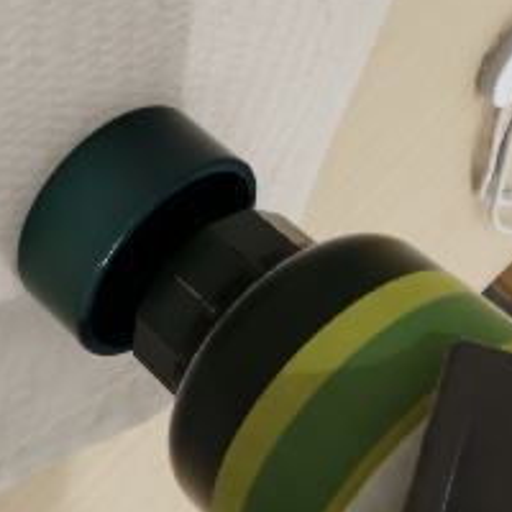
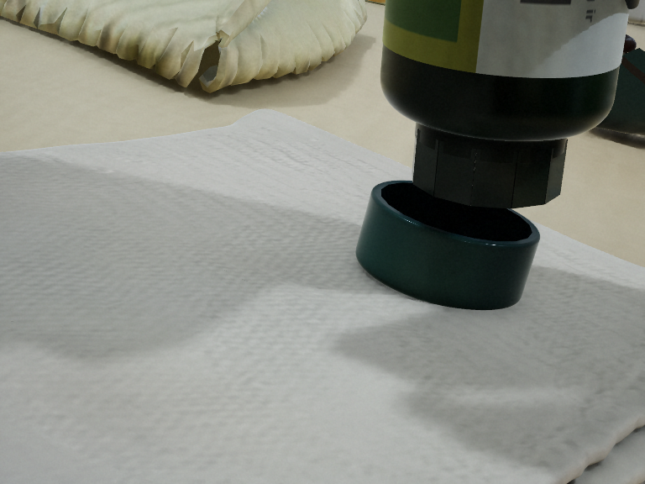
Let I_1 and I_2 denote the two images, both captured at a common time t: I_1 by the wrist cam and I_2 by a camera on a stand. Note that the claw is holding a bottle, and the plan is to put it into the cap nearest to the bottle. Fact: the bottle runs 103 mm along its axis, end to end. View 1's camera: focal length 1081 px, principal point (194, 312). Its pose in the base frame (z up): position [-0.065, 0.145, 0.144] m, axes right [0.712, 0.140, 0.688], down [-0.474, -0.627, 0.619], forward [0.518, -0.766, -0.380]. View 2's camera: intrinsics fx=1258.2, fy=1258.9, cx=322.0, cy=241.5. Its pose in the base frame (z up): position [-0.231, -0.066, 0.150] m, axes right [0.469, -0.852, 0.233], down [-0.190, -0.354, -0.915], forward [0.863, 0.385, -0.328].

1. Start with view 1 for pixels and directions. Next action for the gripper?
Swing the bottle's rear end 10 deg away from the camera, pivoting on its leading end. Move the bottle 4.7 mm towards the camera. Then push it straight in.
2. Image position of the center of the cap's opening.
(172, 262)
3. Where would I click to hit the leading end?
(216, 296)
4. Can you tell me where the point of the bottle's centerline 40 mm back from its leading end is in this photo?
(396, 458)
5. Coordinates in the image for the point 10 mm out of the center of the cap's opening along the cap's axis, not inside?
(216, 300)
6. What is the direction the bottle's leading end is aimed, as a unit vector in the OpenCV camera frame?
[-0.62, -0.57, 0.54]
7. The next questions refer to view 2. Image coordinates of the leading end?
(484, 182)
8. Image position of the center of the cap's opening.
(456, 211)
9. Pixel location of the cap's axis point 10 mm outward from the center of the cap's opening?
(468, 169)
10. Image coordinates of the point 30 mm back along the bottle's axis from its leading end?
(500, 49)
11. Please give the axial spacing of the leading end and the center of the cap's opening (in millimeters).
7.6 mm
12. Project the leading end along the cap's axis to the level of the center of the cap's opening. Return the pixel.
(475, 214)
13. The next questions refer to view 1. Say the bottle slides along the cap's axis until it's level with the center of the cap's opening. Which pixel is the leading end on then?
(183, 267)
